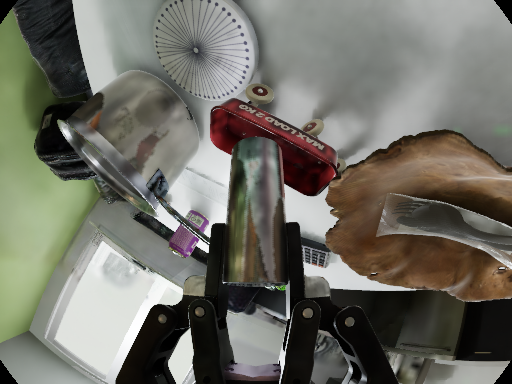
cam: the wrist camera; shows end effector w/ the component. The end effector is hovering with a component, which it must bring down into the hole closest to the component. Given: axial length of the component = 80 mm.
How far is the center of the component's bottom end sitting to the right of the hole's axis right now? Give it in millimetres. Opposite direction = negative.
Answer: -7

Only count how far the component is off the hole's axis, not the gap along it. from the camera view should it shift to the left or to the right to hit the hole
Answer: to the right

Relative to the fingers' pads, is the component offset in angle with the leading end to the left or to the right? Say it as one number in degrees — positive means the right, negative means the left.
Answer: 0

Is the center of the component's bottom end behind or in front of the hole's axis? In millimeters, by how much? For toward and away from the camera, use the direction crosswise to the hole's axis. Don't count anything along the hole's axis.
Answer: 10 mm in front

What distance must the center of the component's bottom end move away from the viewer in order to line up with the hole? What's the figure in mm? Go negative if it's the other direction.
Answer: 10

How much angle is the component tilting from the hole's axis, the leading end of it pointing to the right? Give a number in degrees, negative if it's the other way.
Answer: -25

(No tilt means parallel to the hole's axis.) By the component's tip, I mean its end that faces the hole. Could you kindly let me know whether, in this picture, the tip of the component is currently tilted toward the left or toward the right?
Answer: The tip is tilted toward the left.

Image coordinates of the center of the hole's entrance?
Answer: [267, 154]

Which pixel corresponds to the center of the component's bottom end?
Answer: [256, 153]

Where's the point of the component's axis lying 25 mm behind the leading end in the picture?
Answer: [256, 186]

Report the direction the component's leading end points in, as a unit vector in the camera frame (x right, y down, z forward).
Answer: [0.01, -0.87, 0.48]

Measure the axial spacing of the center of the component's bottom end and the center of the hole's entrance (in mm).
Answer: 11

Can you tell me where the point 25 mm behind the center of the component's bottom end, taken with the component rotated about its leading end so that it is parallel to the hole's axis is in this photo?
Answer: [237, 182]

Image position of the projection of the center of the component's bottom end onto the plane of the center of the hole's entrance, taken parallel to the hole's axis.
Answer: [264, 142]
